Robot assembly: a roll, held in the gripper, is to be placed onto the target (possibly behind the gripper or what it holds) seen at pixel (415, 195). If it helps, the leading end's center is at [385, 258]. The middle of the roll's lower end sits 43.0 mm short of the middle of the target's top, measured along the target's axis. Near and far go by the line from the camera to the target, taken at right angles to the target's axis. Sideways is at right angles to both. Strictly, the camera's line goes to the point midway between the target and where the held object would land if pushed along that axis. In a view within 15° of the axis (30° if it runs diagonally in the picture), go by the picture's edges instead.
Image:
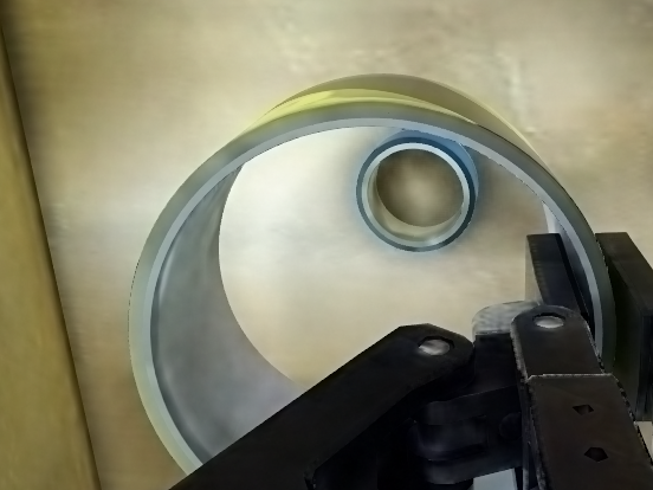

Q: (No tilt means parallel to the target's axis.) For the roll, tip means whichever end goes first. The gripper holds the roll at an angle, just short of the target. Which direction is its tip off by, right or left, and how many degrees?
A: Left, 5.8 degrees
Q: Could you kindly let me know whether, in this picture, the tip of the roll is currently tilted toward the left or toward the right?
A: The tip is tilted toward the left.
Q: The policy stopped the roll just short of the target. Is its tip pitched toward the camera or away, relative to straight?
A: Its tip is pitched away from the camera.
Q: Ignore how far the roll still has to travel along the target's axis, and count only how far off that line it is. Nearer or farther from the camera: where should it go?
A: nearer
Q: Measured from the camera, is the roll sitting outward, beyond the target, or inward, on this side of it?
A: Outward
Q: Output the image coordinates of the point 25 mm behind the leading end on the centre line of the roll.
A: [381, 293]
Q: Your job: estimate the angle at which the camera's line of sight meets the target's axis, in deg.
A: 20.1
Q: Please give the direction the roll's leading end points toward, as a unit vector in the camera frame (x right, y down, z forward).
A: [-0.04, -0.26, 0.96]
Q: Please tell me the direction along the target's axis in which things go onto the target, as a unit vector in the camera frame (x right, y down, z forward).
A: [0.12, -0.34, 0.93]
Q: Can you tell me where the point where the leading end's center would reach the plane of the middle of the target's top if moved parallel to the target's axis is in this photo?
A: [414, 201]
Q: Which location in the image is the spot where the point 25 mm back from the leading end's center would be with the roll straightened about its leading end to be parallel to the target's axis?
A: [363, 303]
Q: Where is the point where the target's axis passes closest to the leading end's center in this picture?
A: [386, 251]
